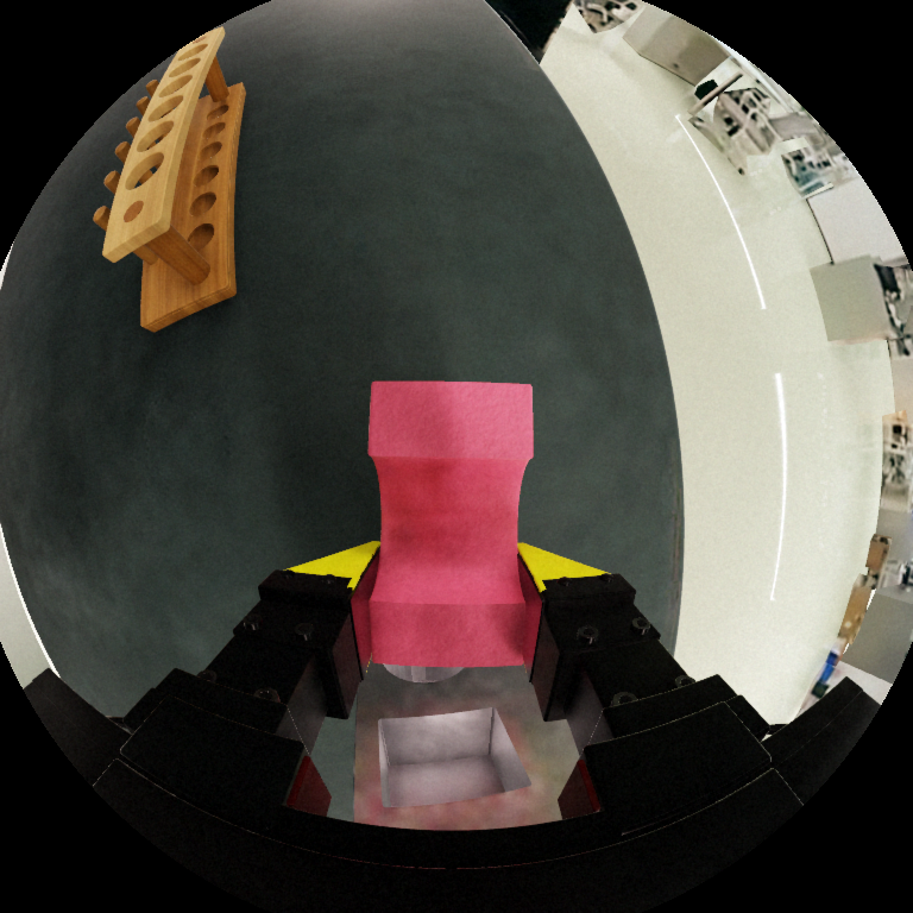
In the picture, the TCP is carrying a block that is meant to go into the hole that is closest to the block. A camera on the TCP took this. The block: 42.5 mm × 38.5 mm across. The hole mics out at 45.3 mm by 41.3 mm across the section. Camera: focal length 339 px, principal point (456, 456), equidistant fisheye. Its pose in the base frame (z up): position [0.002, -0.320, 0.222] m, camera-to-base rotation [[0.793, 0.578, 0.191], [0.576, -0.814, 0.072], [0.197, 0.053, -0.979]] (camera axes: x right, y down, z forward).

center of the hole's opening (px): (447, 753)
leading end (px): (447, 637)
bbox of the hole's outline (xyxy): [378, 706, 532, 807]
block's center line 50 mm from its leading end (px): (449, 486)
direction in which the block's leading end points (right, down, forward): [-0.02, 1.00, -0.07]
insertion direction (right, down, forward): [0.00, 1.00, 0.05]
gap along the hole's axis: 3.95 cm
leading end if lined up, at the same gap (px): (446, 673)
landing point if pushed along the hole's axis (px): (448, 717)
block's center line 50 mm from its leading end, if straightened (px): (447, 487)
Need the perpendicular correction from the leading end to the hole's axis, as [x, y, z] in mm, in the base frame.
[-3.1, -2.3, 18.7]
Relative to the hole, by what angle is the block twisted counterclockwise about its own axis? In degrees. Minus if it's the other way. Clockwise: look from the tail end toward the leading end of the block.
-10
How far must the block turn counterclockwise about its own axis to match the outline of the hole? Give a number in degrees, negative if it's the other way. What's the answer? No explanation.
10
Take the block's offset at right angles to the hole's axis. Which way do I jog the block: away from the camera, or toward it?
toward
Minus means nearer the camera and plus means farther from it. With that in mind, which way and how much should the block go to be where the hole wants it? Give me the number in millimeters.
-19.1 mm
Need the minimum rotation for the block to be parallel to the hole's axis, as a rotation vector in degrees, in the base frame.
[5, 4, 2]
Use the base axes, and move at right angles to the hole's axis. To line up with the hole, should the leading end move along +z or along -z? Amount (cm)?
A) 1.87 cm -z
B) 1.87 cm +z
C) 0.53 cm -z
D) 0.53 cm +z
B
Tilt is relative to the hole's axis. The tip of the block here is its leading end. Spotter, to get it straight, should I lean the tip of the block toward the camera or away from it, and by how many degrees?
Away from the camera, 7°
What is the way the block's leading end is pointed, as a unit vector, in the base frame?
[0.55, -0.83, 0.12]
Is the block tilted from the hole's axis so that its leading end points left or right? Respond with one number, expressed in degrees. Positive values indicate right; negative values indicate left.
-1
